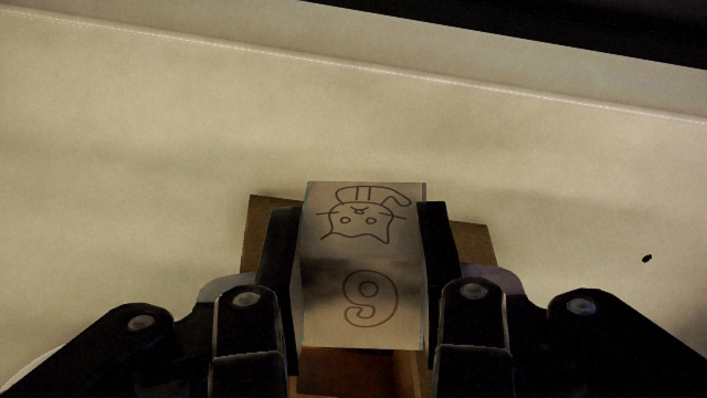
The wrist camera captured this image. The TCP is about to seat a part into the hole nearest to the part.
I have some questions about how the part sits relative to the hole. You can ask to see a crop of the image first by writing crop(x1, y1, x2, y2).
crop(190, 128, 460, 398)
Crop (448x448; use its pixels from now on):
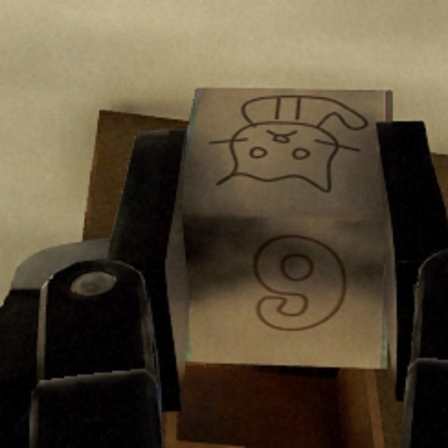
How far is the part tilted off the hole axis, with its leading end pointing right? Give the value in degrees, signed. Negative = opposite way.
13
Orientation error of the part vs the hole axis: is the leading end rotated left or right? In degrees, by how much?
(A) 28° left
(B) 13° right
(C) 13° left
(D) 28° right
B
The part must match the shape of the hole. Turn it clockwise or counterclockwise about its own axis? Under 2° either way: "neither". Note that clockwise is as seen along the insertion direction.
Counterclockwise
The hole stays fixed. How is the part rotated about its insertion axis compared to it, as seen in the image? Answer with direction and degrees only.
clockwise 6 degrees
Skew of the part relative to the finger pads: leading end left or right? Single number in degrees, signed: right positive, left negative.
0
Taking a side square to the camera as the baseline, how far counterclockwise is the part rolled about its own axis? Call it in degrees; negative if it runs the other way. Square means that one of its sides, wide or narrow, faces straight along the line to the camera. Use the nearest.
-5
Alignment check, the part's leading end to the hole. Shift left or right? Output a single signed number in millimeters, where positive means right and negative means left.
1
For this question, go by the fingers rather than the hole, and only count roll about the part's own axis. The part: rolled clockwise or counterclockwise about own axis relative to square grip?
Clockwise
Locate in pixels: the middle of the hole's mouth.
[273, 372]
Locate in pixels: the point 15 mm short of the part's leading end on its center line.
[289, 224]
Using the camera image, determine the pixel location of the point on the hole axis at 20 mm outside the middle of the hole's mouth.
[298, 286]
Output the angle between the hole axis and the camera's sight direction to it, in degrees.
43
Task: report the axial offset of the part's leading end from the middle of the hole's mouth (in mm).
18
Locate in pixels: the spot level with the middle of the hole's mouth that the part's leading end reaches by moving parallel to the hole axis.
[270, 371]
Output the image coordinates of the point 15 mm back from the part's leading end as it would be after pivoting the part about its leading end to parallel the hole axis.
[311, 225]
